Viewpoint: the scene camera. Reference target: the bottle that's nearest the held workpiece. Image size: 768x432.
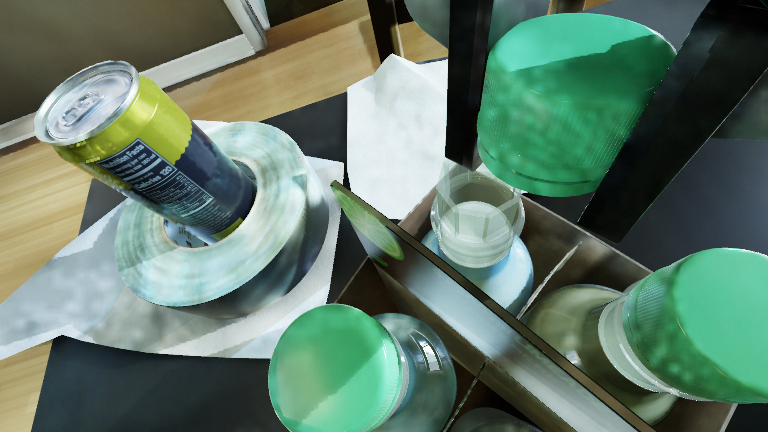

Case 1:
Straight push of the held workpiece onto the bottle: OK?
No. Tilt the held workpiece's top 10 deg towards the camera, pivoting on its lower end. Move the held workpiece 11.6 mm left. Then push it straight on.
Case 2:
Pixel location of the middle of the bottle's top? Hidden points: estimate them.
(479, 180)
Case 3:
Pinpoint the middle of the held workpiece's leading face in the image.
(545, 146)
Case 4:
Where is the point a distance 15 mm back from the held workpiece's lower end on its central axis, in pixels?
(572, 71)
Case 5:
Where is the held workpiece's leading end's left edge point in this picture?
(478, 136)
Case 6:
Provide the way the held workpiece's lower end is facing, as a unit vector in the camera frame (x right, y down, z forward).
[0.12, 0.60, 0.79]
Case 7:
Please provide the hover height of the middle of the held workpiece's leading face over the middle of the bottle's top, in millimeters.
16.0 mm
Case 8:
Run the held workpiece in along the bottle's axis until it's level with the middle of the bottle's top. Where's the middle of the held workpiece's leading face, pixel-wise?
(530, 190)
